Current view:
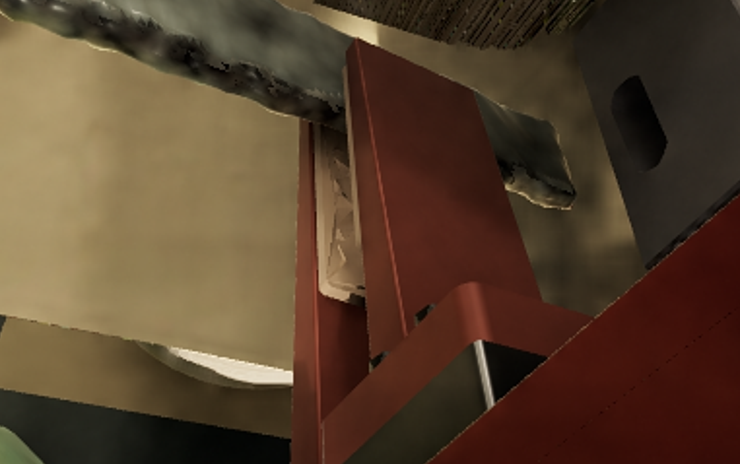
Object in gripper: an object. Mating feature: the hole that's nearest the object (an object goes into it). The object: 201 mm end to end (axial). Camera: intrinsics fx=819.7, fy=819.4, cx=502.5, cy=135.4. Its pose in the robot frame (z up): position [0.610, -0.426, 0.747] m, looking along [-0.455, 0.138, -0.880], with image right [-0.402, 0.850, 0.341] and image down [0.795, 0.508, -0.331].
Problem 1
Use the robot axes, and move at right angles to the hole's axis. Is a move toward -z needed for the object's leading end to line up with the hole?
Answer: no
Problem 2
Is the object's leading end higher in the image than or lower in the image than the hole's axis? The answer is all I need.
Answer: lower
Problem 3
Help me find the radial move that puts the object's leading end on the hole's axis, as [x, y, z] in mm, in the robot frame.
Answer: [-6.7, 2.5, 17.7]
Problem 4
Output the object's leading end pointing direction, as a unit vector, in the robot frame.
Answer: [-0.30, 0.90, -0.31]
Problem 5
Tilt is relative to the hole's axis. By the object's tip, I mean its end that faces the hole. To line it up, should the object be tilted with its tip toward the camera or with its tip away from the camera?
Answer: Tilt it 5.1° with its tip toward the camera.
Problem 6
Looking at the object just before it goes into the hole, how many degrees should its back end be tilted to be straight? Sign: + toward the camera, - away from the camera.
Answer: -5.1°
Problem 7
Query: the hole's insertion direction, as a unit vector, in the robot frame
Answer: [-0.27, 0.93, -0.23]
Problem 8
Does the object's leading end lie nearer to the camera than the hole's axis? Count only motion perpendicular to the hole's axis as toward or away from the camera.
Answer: no
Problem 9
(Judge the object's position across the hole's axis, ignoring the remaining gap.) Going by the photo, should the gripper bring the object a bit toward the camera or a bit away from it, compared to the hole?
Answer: A bit toward the camera, 13.2 mm.
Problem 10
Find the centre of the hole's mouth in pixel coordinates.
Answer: [637, 123]
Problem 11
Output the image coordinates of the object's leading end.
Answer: [561, 169]
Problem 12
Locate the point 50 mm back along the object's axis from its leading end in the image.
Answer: [339, 78]
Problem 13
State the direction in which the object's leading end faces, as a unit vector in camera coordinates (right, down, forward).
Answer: [0.78, 0.33, 0.53]
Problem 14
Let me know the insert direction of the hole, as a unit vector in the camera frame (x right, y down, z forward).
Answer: [0.82, 0.34, 0.46]
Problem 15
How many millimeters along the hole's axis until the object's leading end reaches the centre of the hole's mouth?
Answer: 3.0 mm
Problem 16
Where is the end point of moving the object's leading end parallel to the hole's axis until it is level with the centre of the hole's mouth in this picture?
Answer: [573, 173]
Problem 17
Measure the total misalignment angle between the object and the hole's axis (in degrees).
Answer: 5.1°
